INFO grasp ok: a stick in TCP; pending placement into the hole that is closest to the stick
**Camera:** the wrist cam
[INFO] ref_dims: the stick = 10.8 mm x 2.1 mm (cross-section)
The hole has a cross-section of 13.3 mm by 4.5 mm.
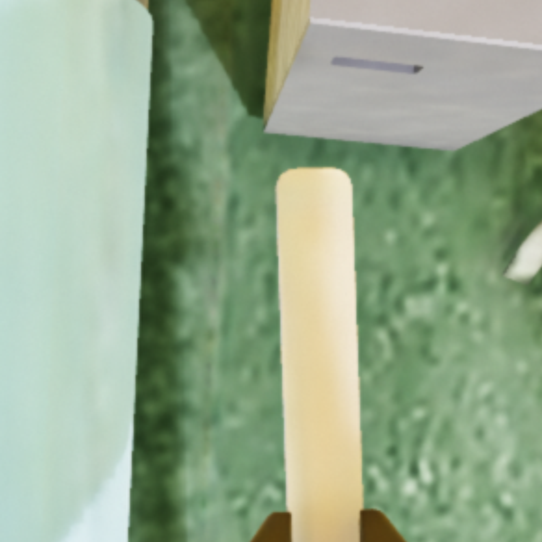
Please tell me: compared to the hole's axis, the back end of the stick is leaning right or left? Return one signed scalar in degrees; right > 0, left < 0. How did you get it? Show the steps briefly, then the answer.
Leading end at (313,169)
30 mm back along its center line: (320,378)
If it were straight, that would be at (298,378)
The difference has a component of 22.2 px right
At about 6.99 px/mm, that's 22.2 / 6.99 = 3.2 mm
Its back end leans asin(3.2 / 30) = 6° that way, so its leading end points left
Answer: 6
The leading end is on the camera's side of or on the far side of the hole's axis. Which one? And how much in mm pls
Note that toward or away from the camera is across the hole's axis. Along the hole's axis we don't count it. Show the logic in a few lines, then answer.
Leading end at (313,169), hole at (376,65)
Gap along the axis ≈ 16.1 mm
Pushed straight in, it lands at (321,56)
Its miss has a component of 5.1 px towards the camera
Scale that way ≈ 1.94 px/mm
Offset = 5.1 / 1.94 = 2.6 mm
Answer: 2.6 mm to the camera's side
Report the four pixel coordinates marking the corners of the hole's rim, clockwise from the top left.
(334,56), (424,66), (416,74), (329,64)
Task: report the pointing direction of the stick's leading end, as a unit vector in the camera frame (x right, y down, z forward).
[-0.03, -1.00, 0.00]
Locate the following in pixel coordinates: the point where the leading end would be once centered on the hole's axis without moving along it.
(368,175)
